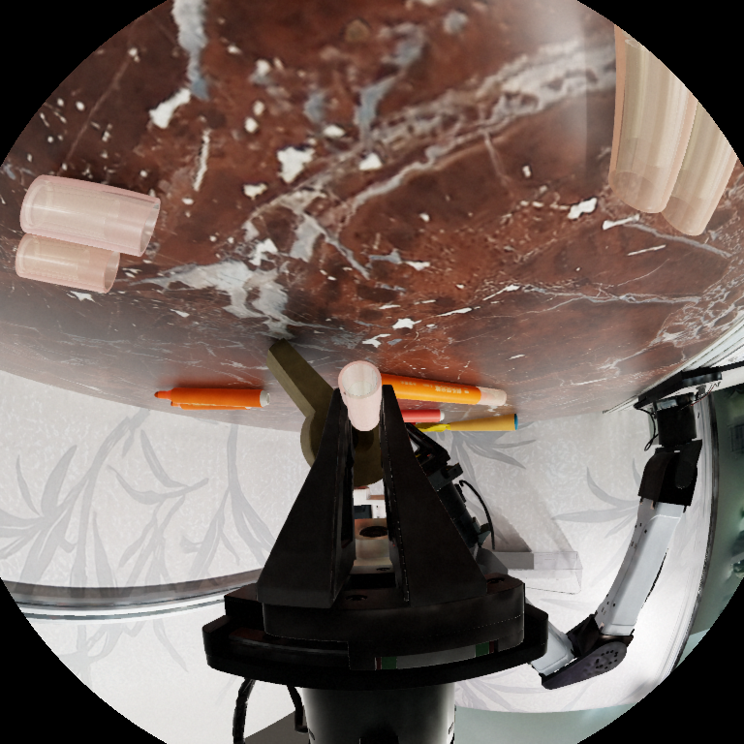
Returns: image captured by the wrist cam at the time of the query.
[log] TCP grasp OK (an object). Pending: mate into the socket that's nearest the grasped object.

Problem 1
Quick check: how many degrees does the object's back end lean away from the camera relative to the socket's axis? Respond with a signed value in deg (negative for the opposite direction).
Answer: -21
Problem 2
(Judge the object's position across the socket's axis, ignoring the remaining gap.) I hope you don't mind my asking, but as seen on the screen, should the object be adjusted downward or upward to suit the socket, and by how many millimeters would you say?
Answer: Downward, 9 mm
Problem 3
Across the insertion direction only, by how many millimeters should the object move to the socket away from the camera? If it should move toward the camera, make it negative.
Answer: -2 mm
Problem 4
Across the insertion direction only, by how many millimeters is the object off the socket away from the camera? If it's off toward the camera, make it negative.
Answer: +2 mm
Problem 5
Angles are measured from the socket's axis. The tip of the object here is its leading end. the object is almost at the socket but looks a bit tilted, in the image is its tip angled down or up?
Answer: its tip is angled down.
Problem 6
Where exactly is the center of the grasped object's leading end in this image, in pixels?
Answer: (364, 415)
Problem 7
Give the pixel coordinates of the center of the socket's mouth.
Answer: (359, 437)
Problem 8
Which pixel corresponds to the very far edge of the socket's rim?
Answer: (373, 433)
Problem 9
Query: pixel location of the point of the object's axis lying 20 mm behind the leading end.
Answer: (362, 397)
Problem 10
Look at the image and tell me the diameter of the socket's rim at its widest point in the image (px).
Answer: 32
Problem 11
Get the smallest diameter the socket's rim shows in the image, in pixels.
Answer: 30
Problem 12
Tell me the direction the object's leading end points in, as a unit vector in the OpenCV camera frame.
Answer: [0.03, 0.47, 0.88]
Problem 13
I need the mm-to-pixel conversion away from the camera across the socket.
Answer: 2.0
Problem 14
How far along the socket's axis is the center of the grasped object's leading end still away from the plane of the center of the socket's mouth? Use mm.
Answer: 9 mm
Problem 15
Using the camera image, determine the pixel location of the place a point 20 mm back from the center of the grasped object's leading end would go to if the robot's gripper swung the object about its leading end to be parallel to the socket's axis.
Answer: (384, 408)
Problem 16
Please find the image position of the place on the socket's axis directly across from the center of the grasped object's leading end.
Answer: (366, 435)
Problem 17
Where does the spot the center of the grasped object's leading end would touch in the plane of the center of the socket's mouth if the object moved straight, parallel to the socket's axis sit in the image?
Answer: (357, 418)
